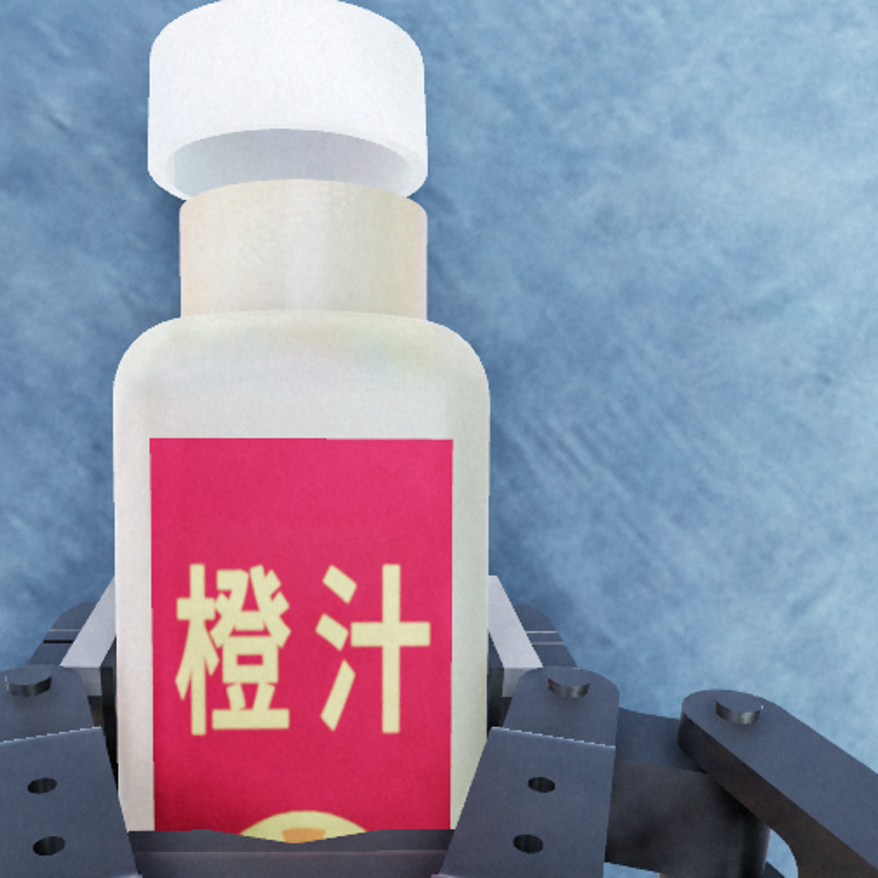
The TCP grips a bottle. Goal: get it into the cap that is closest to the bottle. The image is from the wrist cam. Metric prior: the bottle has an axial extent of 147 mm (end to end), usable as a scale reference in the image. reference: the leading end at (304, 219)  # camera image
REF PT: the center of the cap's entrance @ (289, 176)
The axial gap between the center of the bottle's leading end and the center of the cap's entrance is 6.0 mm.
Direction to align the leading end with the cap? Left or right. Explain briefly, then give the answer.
Leading end at (304, 219), cap at (289, 176)
Gap along the axis ≈ 6.0 mm
Pushed straight in, it lands at (303, 176)
Its miss has a component of 14.4 px right
Scale that way ≈ 7.01 px/mm
Offset = 14.4 / 7.01 = 2.1 mm
Final answer: left

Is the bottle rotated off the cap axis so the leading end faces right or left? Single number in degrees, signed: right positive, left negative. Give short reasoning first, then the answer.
Leading end at (304, 219)
50 mm back along its center line: (305, 567)
If it were straight, that would be at (308, 567)
The difference has a component of 2.6 px left
At about 6.87 px/mm, that's 2.6 / 6.87 = 0.4 mm
Its tail end leans asin(0.4 / 50) = 0° that way
Final answer: 0

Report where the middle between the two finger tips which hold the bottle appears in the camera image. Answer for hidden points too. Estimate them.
(307, 640)

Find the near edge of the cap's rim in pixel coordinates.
(287, 128)

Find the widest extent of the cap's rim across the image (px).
249

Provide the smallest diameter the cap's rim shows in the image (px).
86

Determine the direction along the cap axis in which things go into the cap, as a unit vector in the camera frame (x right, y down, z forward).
[-0.01, -1.00, -0.04]

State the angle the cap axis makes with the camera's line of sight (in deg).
71

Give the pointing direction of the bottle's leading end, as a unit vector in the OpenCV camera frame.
[0.00, -1.00, -0.06]

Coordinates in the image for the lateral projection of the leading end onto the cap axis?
(289, 219)
